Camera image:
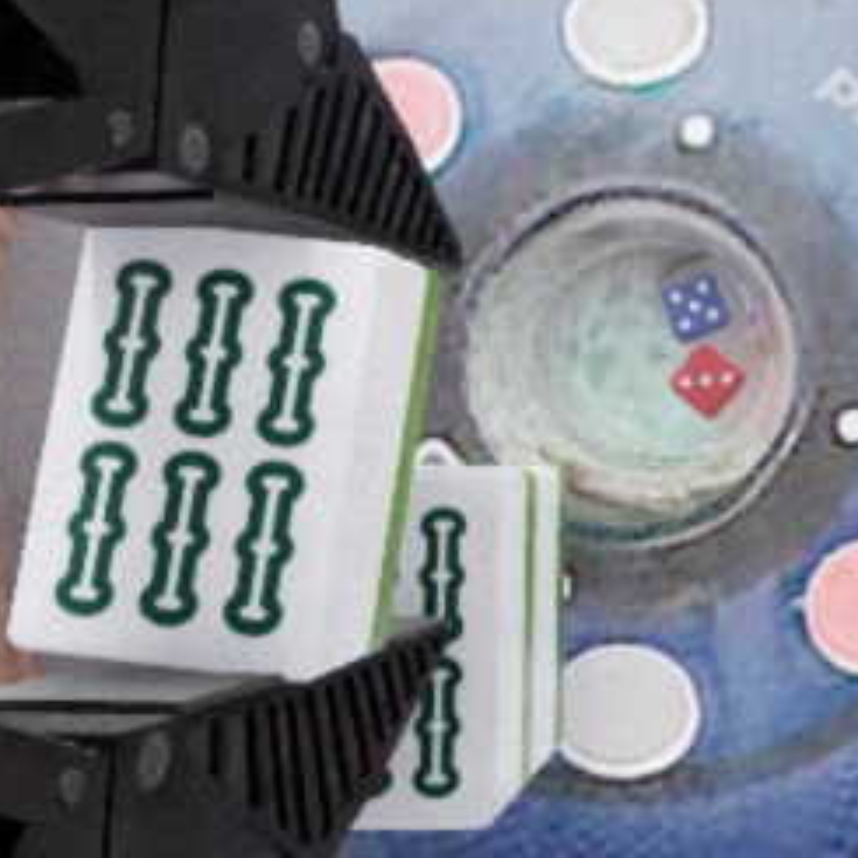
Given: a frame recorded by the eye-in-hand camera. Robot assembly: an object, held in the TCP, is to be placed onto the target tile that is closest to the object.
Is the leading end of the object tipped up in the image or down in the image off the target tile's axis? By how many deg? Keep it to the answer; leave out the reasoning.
Down, 0.6°

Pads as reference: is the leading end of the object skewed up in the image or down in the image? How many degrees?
Up, 0.1°

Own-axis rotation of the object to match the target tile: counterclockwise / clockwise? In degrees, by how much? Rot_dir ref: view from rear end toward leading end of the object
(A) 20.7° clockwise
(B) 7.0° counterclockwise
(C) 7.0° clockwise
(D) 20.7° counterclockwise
B

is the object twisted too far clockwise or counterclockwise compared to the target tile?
clockwise

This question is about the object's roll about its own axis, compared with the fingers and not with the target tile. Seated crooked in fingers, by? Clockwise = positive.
+6.8°

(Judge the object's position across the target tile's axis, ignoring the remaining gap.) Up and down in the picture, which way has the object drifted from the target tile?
Up

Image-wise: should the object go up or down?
Down

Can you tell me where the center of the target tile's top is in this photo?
(372, 650)

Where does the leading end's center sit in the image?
(283, 443)

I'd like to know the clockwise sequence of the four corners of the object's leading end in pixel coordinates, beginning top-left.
(184, 242), (447, 271), (387, 653), (113, 620)

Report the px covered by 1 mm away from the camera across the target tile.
7.1

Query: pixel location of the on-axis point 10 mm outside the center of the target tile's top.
(347, 662)

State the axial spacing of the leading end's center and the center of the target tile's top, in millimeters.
20.5 mm

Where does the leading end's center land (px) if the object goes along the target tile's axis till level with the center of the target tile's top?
(340, 441)

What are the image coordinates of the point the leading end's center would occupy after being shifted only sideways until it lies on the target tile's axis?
(318, 677)
